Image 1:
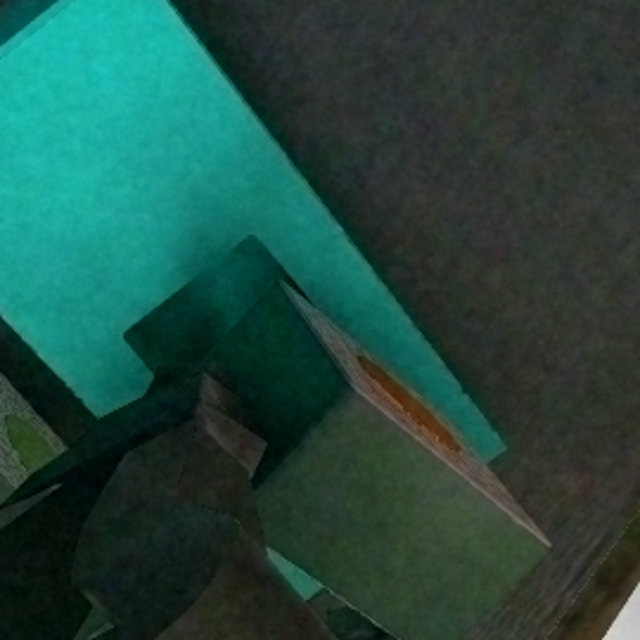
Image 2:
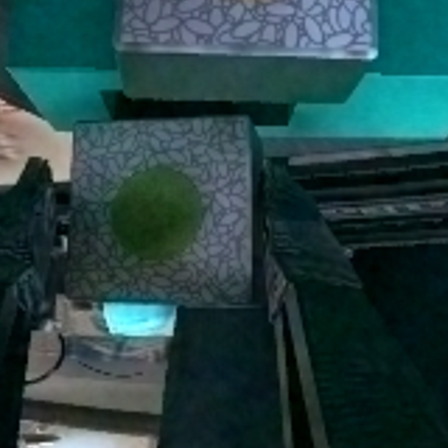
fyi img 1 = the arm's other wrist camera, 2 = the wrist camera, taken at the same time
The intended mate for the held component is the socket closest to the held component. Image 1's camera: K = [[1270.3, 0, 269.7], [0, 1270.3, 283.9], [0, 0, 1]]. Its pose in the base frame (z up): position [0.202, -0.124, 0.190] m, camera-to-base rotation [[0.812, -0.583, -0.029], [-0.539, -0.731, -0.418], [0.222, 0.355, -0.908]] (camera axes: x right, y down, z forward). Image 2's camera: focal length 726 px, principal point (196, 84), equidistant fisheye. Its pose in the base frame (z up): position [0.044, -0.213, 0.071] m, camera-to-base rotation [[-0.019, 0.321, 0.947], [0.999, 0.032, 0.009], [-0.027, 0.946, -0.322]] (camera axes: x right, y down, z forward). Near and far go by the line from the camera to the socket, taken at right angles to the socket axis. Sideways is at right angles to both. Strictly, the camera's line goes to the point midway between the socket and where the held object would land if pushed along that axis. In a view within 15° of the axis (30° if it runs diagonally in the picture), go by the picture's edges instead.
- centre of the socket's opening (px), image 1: (267, 379)
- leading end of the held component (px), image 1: (317, 402)
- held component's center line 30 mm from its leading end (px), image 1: (381, 507)
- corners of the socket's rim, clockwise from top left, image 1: (118, 336), (254, 230), (404, 419), (279, 515)
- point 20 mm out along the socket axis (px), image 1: (301, 444)
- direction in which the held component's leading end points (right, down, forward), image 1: [-0.23, -0.34, 0.91]
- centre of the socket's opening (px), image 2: (199, 109)
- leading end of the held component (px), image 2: (171, 129)
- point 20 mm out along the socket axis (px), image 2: (197, 204)
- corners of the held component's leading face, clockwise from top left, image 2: (72, 119), (250, 113), (262, 138), (104, 143)
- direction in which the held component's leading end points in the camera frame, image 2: [0.02, -0.95, 0.31]
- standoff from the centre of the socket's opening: 3.6 mm
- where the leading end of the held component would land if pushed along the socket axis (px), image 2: (171, 113)
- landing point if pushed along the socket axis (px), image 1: (311, 391)

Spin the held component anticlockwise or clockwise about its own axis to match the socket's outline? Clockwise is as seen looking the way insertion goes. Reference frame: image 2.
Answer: clockwise

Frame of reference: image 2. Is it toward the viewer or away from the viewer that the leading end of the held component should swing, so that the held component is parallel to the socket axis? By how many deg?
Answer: away, 1°

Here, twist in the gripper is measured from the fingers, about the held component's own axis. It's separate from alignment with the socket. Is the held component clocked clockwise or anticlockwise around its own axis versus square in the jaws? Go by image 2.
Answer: anticlockwise

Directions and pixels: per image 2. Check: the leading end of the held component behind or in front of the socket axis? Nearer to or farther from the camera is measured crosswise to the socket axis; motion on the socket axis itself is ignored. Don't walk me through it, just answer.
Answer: behind

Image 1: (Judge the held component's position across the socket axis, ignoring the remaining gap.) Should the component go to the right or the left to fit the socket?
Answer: It should go to the left.
